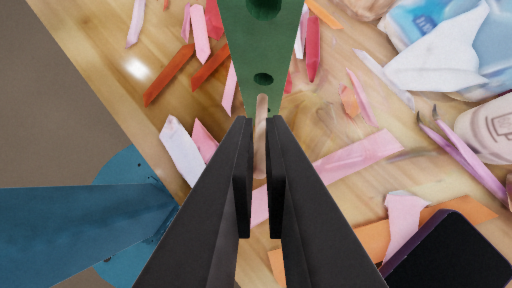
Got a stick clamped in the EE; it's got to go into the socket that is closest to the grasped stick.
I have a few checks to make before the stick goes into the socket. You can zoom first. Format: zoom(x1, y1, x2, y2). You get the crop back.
zoom(200, 50, 310, 160)
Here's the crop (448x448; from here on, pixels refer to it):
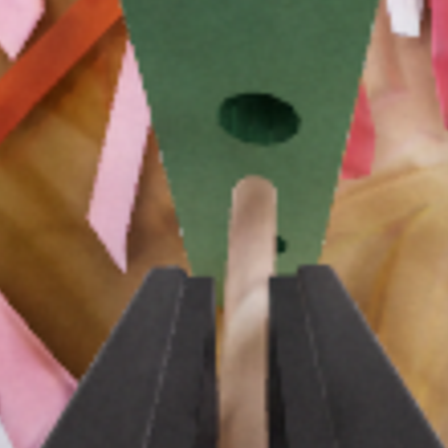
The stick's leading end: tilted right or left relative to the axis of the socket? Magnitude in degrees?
left, 3°
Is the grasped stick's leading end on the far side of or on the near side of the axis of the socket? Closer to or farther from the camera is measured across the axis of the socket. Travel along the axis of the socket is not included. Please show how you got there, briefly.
Leading end at [254, 191], socket at [258, 120]
Gap along the axis ≈ 8.4 mm
Pushed straight in, it lands at [261, 144]
Its miss has a component of 23.7 px to the far side
Scale that way ≈ 3.76 px/mm
Offset = 23.7 / 3.76 = 6.3 mm
Final answer: far side
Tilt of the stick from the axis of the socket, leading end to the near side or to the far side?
far side
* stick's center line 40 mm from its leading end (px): [244, 402]
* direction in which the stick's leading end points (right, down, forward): [0.05, -0.82, 0.57]
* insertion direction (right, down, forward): [0.14, -0.97, 0.21]
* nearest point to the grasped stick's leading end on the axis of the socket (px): [251, 170]
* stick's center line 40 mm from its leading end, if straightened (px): [218, 439]
